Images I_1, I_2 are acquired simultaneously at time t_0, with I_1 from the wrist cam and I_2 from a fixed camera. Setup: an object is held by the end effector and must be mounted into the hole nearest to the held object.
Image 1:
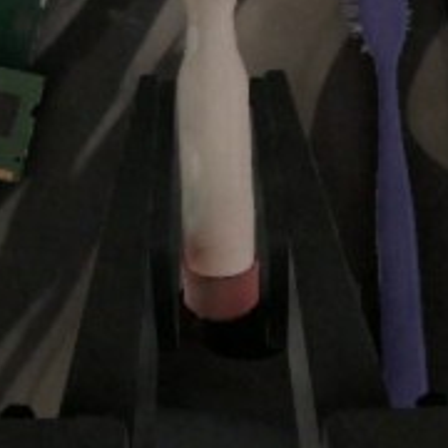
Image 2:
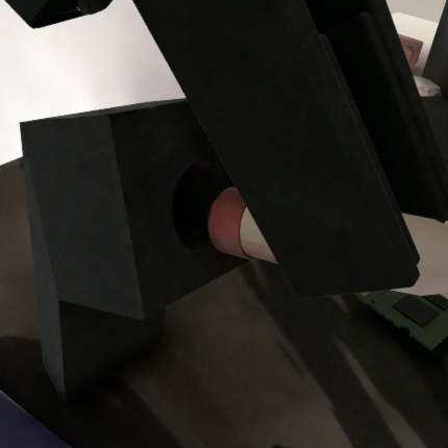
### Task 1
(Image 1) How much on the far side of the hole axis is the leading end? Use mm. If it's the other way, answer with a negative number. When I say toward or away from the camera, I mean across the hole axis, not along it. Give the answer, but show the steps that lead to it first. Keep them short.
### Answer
Image 1: leading end at (221, 303), hole at (245, 323)
Image 2: leading end at (223, 218), hole at (203, 207)
Let g be the gap along the axis, d the offset away from image 1's camera, and s the offset to the right in image 1
s ≈ -4.6 mm
In image 1 it looks 3.4 mm out along the axis: 0.8 g + 0.6 d + 0.01 s = 3.4
In image 2 it looks 2.2 mm across the axis (down is positive): 0.89 d + 0.45 s = 2.2
Solving: g = 0.7 mm, d = 4.8 mm
Answer: 4.8
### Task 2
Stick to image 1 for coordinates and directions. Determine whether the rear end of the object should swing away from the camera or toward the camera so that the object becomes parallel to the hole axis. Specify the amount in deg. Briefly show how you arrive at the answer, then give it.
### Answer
Leading end at (221, 303)
50 mm back along its center line: (211, 55)
If it were straight, that would be at (217, 63)
The difference has a component of 9.9 px away from the camera
At about 1.66 px/mm, that's 9.9 / 1.66 = 6.0 mm
Its rear end leans asin(6.0 / 50) = 7° that way, so its leading end points toward the camera
Answer: toward, 7°
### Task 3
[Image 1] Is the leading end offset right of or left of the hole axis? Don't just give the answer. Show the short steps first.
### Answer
Leading end at (221, 303), hole at (245, 323)
Gap along the axis ≈ 0.7 mm
Pushed straight in, it lands at (221, 307)
Its miss has a component of 23.4 px left
Scale that way ≈ 5.1 px/mm
Offset = 23.4 / 5.1 = 4.6 mm
Answer: left
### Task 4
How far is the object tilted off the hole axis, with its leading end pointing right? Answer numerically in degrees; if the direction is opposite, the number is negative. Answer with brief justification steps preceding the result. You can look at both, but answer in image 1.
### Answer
Leading end at (221, 303)
50 mm back along its center line: (211, 55)
If it were straight, that would be at (217, 63)
The difference has a component of 6.5 px left
At about 5.2 px/mm, that's 6.5 / 5.2 = 1.2 mm
Its rear end leans asin(1.2 / 50) = 1° that way, so its leading end points right
Answer: 1
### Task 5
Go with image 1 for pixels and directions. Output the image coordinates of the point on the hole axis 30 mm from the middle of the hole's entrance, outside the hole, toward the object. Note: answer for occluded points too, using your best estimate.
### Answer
(243, 178)
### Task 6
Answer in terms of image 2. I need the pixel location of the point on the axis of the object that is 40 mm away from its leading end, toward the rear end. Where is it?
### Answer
(398, 252)
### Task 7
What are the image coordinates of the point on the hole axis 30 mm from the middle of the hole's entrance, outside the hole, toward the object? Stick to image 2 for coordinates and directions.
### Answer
(326, 215)
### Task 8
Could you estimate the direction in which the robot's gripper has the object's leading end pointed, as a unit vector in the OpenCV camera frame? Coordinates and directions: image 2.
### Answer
[-0.82, -0.16, 0.55]
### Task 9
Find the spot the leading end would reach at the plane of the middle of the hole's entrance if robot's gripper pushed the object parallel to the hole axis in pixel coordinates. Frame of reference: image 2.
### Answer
(221, 218)
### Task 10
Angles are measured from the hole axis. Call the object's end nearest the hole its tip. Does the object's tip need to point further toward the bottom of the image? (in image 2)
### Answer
Yes
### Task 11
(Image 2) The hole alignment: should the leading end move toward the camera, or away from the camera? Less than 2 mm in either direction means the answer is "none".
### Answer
toward
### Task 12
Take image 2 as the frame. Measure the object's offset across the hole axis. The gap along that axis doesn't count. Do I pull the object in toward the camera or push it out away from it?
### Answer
Pull it in toward the camera, 6.3 mm.
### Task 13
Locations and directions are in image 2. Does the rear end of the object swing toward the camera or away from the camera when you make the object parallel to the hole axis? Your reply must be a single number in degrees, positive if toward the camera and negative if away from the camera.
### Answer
4
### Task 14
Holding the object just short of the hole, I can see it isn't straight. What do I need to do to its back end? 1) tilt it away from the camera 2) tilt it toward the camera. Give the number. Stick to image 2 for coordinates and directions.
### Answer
2
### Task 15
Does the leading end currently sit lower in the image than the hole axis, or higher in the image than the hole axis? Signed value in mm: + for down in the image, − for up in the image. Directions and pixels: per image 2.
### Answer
2.1
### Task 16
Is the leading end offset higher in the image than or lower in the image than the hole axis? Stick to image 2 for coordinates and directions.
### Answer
lower
